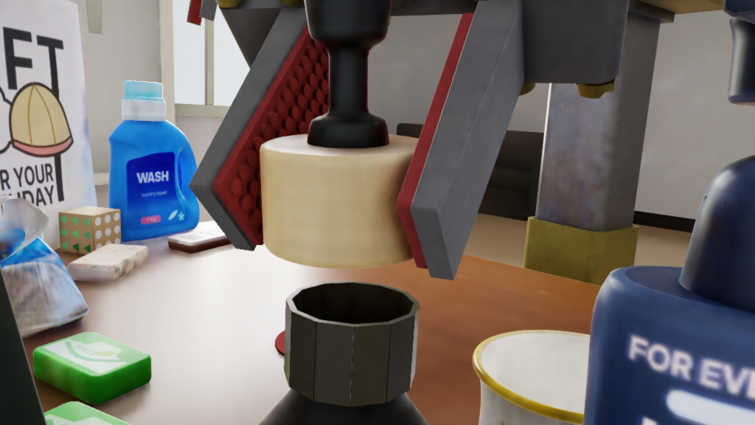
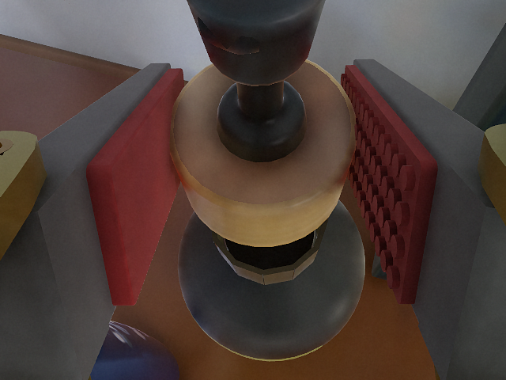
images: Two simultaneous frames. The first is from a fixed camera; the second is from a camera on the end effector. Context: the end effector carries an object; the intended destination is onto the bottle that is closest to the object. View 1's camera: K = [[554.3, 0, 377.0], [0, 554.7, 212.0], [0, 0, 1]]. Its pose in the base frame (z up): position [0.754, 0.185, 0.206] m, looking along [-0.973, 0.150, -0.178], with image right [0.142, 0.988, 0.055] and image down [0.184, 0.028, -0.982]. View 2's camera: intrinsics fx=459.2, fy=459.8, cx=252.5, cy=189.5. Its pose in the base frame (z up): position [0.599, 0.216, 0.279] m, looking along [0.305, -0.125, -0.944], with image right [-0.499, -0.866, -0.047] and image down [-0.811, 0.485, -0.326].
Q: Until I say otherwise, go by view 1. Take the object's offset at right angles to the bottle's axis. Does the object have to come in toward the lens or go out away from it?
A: out
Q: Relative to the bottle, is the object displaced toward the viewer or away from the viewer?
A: Toward the viewer
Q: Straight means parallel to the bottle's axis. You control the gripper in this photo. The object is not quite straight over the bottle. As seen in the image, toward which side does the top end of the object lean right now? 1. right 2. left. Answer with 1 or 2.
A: 2
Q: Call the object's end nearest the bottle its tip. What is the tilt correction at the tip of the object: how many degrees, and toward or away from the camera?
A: 5° toward the camera
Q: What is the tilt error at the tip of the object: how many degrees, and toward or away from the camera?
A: 5° away from the camera
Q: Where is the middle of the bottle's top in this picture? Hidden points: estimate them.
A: [353, 301]
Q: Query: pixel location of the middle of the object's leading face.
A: [348, 241]
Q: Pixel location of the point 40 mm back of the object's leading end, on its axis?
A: [348, 55]
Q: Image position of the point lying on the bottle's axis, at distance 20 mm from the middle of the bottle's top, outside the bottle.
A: [357, 218]
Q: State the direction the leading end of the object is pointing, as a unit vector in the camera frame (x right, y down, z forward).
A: [-0.01, 0.97, 0.26]
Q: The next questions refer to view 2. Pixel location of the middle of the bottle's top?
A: [267, 215]
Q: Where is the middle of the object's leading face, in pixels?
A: [263, 173]
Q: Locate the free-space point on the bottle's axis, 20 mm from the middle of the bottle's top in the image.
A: [266, 190]
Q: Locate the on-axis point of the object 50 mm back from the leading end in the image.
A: [257, 12]
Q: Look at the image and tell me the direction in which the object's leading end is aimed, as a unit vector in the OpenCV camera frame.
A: [0.04, 0.41, 0.91]
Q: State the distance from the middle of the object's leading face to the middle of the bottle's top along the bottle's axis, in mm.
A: 15.8 mm
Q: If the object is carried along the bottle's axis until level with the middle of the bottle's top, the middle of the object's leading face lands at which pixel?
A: [264, 194]
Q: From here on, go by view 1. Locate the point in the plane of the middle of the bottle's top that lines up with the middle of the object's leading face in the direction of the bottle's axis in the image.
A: [345, 309]
